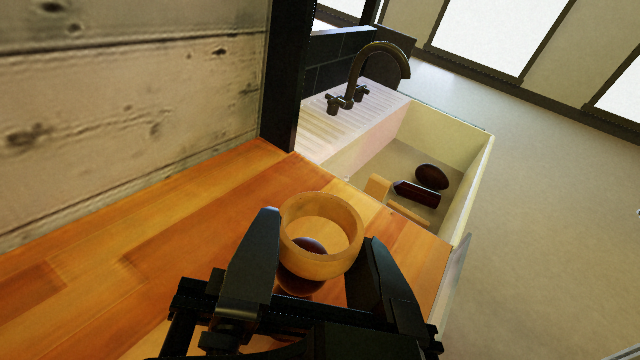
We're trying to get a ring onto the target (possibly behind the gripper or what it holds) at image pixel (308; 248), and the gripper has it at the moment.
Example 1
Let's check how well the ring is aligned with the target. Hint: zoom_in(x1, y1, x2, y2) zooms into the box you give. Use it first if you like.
zoom_in(250, 180, 370, 300)
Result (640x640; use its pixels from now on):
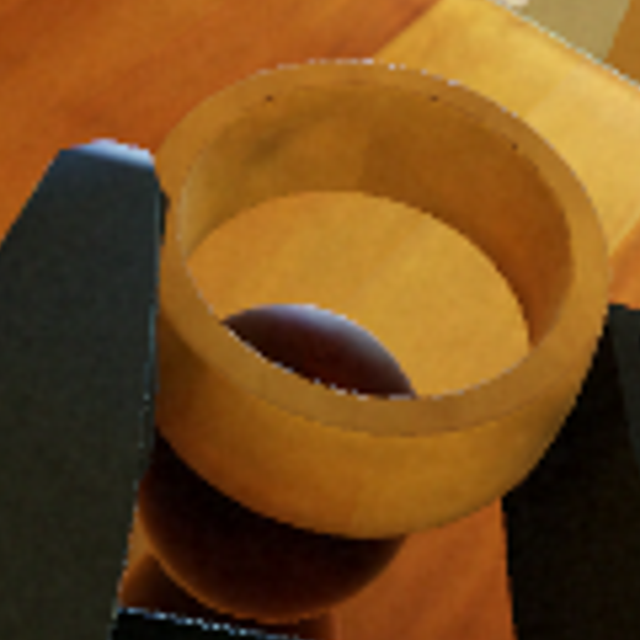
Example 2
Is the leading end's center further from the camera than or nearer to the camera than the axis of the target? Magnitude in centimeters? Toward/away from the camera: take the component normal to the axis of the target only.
nearer, 0.33 cm
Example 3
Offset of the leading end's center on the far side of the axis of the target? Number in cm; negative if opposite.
-0.33
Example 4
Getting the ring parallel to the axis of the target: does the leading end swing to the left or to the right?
left
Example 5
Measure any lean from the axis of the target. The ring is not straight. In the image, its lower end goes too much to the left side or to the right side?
right
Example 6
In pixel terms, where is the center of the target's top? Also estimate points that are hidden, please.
(311, 363)
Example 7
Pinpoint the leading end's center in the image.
(351, 332)
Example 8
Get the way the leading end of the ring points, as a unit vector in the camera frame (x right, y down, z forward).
[-0.16, 0.74, 0.66]
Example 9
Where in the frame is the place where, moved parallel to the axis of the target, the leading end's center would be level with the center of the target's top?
(328, 398)
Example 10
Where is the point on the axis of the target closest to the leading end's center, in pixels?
(332, 297)
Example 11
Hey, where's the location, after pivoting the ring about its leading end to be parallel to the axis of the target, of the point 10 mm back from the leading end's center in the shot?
(374, 262)
